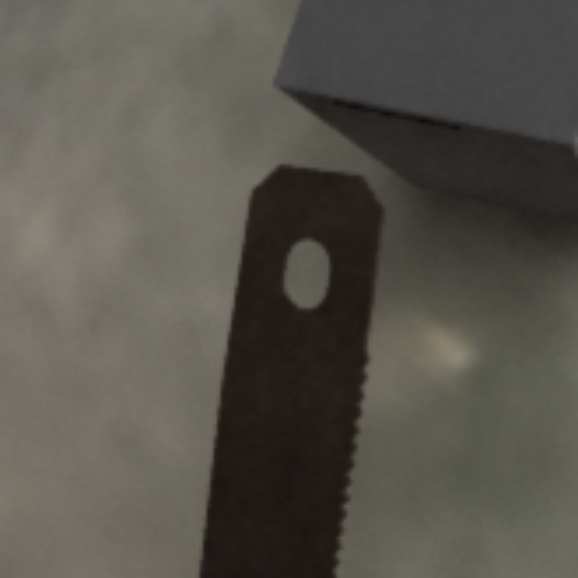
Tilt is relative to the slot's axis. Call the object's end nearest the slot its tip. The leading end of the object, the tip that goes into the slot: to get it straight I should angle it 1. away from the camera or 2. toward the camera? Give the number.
1
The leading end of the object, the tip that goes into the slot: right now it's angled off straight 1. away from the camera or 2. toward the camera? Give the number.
2
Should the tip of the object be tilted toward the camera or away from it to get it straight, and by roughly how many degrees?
Away from the camera, 7°
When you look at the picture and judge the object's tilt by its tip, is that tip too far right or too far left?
The tip is too far left.
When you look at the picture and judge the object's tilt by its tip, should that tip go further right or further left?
The tip should go further right.
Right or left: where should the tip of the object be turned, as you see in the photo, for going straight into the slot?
right
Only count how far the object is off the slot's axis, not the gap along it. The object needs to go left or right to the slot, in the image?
Right
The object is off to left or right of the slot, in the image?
Left
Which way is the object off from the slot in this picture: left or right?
left
